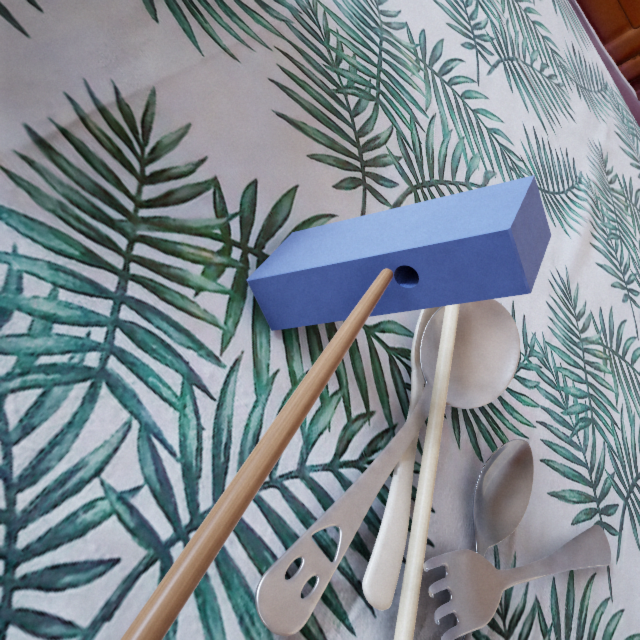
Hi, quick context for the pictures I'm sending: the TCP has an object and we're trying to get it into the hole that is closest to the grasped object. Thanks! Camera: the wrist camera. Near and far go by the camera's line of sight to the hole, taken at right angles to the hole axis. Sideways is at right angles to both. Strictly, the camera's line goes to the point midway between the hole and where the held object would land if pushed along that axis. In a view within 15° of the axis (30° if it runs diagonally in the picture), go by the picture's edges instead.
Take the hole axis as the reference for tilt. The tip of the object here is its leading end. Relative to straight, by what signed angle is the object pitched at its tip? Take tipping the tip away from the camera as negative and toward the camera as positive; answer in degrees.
+2°
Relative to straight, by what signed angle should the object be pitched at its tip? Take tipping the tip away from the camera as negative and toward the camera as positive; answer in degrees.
-2°
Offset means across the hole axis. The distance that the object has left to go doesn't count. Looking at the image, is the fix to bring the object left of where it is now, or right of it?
The fix is to bring it right.
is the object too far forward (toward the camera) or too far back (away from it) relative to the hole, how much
too far forward, 1 mm
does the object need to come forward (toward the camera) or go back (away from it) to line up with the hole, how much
back, 1 mm
